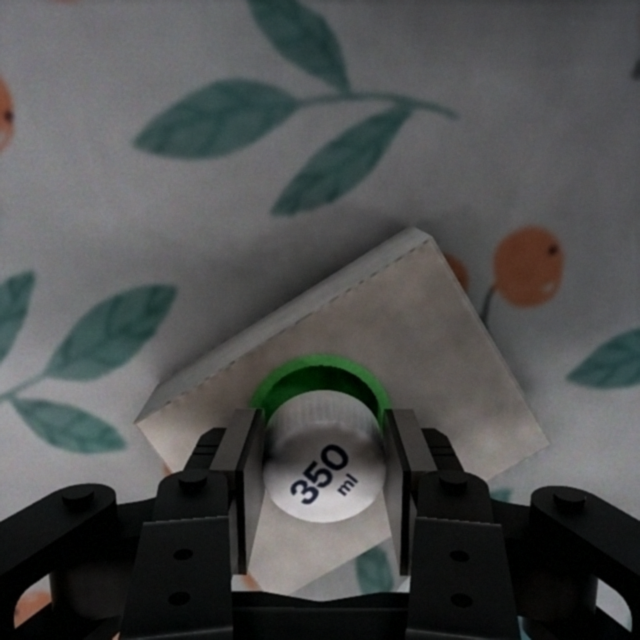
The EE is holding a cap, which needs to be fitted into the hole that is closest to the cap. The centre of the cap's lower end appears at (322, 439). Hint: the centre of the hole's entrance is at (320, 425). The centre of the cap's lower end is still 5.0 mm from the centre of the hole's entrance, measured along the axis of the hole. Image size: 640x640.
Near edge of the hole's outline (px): (314, 365)
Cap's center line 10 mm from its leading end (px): (324, 464)
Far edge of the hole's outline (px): (325, 481)
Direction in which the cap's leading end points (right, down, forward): [-0.04, -0.41, 0.91]
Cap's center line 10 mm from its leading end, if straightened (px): (324, 457)
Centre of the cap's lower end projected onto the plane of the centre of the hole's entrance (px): (321, 431)

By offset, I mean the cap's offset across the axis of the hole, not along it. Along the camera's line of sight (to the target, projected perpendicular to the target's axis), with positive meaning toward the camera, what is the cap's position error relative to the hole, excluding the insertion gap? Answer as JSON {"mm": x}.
{"mm": -2.0}

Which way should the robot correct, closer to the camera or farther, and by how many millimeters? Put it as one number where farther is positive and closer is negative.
-2.0 mm

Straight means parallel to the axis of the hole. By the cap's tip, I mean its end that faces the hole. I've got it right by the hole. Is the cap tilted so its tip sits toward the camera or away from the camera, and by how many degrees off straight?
Tip toward the camera, 10.5°

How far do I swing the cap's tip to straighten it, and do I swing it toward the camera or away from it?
10.5°, away from the camera
